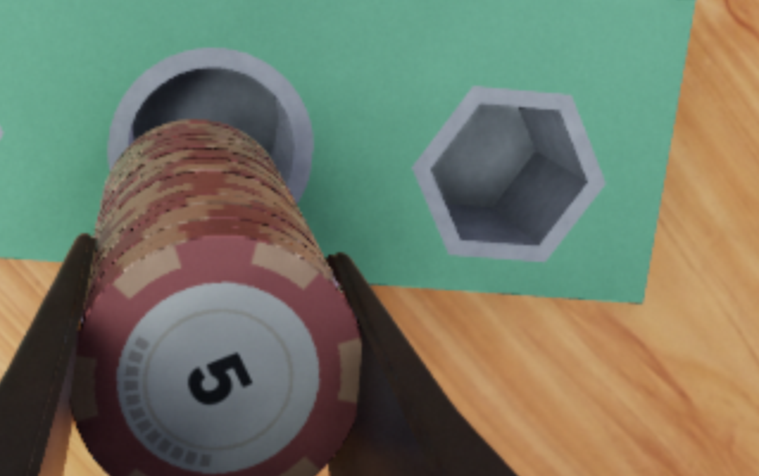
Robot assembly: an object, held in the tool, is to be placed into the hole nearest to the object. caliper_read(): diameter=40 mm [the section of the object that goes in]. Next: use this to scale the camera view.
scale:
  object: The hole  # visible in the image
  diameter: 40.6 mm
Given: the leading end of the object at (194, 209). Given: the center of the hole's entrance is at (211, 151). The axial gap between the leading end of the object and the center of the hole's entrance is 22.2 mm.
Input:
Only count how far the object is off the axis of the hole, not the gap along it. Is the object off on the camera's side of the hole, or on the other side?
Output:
the other side
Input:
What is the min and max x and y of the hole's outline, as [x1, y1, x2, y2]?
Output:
[127, 67, 293, 232]
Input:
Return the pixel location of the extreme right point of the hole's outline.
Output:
(294, 138)
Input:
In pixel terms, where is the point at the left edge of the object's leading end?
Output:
(101, 224)
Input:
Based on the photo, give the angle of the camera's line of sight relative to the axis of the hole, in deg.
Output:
15.8°
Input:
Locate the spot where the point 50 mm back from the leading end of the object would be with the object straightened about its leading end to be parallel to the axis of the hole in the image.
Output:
(204, 322)
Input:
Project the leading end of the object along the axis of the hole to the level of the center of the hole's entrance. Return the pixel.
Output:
(190, 177)
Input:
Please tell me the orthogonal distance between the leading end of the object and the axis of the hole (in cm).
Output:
0.8 cm
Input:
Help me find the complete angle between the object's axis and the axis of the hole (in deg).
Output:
1.0°
